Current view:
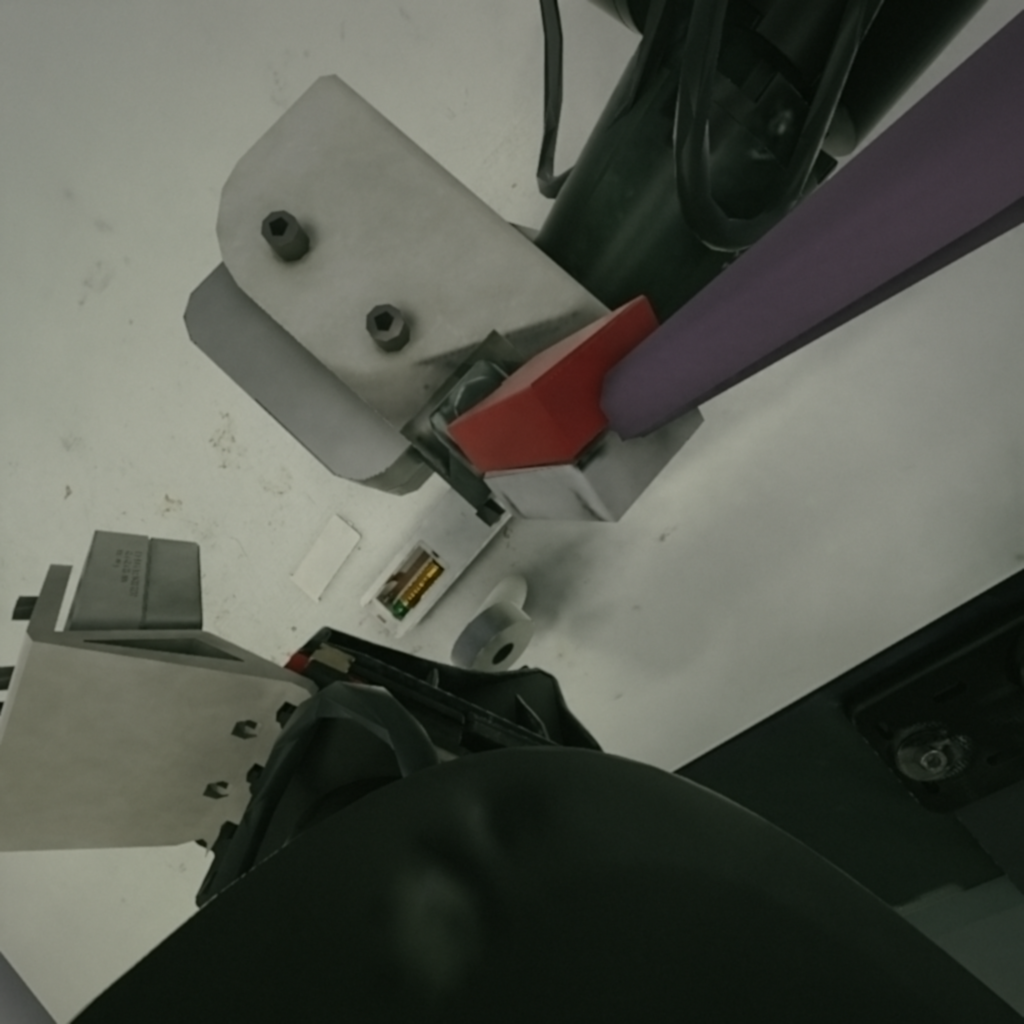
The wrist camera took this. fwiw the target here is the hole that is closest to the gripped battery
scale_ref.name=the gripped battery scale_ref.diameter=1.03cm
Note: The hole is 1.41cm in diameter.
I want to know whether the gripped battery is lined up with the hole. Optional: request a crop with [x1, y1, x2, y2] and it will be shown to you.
[440, 620, 540, 720]
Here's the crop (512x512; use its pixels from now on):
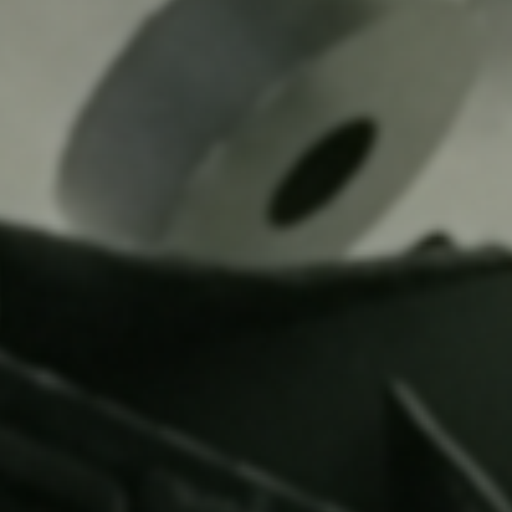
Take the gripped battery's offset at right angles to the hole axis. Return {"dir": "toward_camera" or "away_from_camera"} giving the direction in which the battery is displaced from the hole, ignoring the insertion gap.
{"dir": "away_from_camera"}
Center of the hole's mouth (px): [323, 173]
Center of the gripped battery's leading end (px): [401, 256]
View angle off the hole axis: 69°
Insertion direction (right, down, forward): [-0.65, -0.52, 0.55]
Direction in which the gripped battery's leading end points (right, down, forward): [-0.66, -0.52, 0.54]
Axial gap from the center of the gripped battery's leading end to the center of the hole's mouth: 8.4 mm
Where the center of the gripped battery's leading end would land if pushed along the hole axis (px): [347, 195]
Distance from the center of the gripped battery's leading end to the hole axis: 9.0 mm
